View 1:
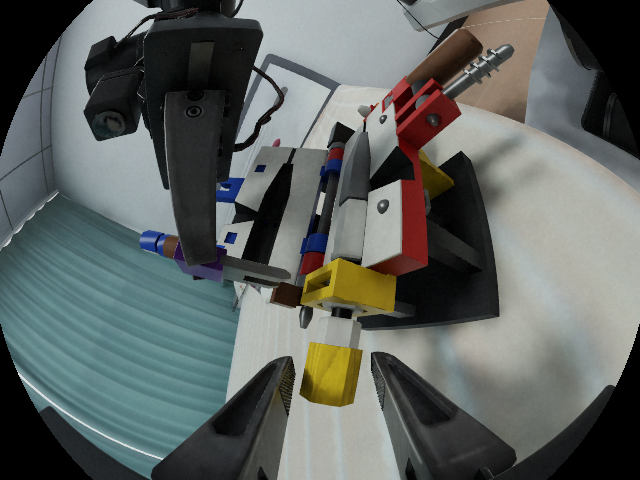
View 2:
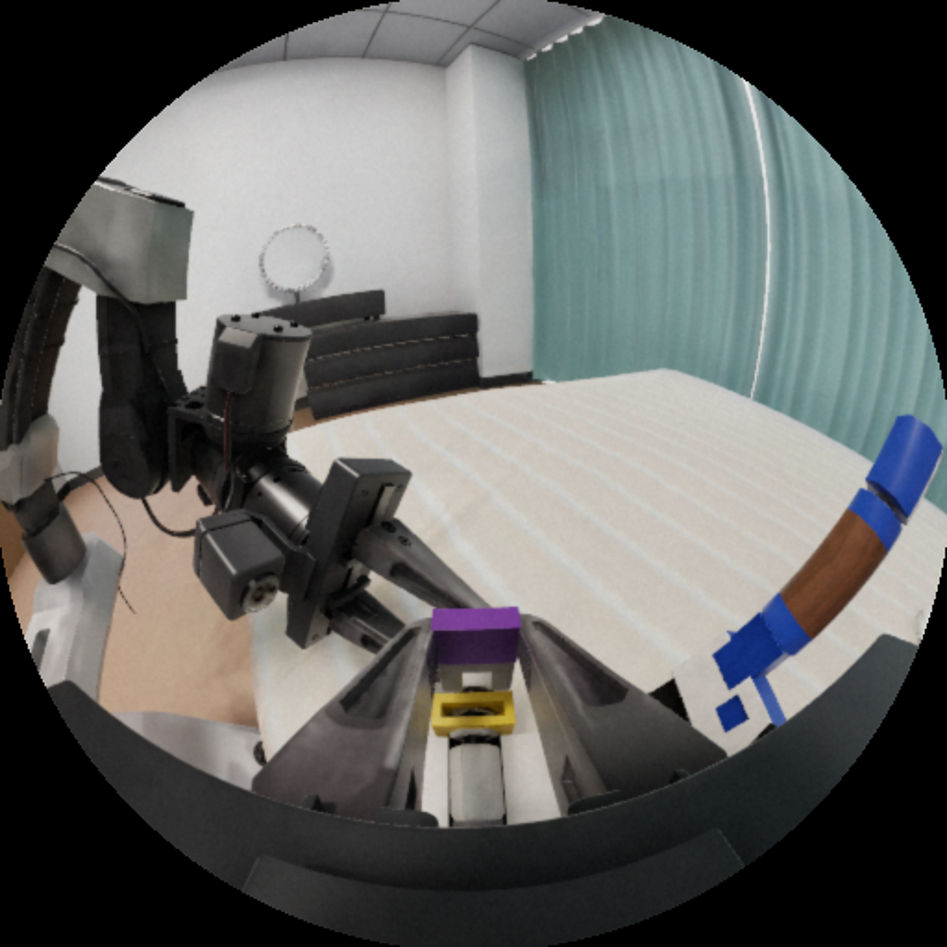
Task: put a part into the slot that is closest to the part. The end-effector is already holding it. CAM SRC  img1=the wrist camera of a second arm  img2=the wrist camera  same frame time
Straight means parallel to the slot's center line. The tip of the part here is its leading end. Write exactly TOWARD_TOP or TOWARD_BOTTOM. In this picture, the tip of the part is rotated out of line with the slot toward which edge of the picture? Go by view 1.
TOWARD_TOP
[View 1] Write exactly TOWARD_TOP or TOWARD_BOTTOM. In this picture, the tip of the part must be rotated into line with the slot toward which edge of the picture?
TOWARD_BOTTOM
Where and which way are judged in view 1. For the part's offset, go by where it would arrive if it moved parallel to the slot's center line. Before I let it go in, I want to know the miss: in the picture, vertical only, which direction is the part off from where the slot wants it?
Down
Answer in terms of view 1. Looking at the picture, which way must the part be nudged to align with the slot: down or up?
Up
